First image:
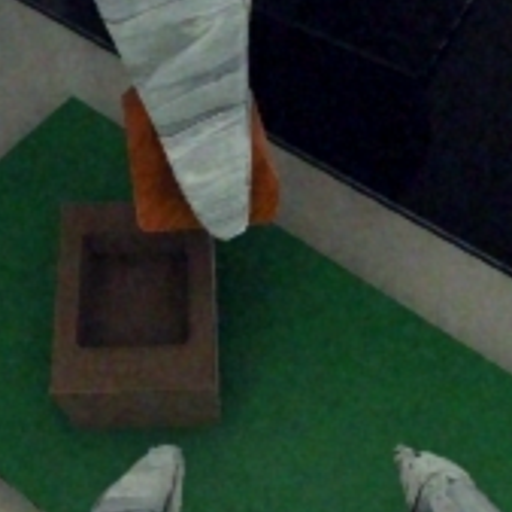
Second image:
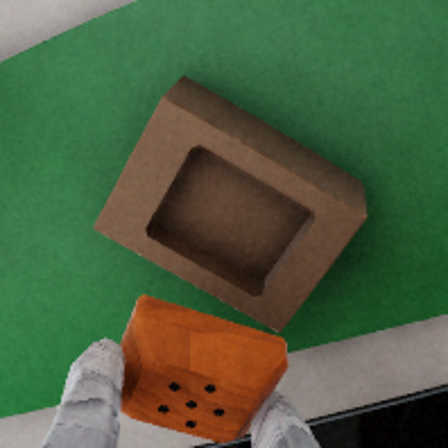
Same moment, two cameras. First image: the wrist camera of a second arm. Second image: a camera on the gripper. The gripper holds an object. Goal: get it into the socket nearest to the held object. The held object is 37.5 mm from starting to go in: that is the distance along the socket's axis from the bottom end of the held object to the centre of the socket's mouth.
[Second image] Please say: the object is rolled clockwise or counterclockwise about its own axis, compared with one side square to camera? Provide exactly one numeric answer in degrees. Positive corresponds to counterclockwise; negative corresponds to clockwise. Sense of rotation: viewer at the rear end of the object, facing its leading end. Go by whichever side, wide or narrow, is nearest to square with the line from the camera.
-17

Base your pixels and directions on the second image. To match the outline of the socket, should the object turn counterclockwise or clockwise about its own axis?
Clockwise

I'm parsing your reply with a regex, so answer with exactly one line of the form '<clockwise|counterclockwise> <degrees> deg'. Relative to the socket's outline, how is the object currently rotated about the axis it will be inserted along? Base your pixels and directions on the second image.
counterclockwise 7 deg

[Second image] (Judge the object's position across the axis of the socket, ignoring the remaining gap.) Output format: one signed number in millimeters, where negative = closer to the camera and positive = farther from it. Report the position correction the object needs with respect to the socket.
-26.4

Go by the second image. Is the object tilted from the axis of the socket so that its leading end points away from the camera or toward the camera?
Toward

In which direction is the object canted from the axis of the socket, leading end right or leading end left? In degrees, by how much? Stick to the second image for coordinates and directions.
Left, 9°
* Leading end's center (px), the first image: (198, 176)
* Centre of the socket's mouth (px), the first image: (134, 286)
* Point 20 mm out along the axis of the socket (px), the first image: (120, 247)
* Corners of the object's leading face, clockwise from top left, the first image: (128, 131), (247, 126), (275, 226), (142, 236)
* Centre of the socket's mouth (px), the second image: (228, 224)
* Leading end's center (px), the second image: (194, 357)
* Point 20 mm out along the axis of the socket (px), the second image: (219, 251)
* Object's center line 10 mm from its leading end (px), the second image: (193, 381)
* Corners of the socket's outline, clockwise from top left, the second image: (194, 141), (319, 215), (259, 299), (142, 233)
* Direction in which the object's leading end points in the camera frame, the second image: [0.00, -0.63, 0.78]
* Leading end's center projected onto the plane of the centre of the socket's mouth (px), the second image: (213, 293)
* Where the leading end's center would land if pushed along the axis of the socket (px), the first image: (208, 263)

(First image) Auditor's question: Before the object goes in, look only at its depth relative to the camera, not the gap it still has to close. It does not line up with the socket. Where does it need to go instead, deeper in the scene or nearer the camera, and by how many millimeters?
Nearer the camera, 4.0 mm

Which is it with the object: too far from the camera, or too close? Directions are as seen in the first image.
Too far from the camera, 4.0 mm.
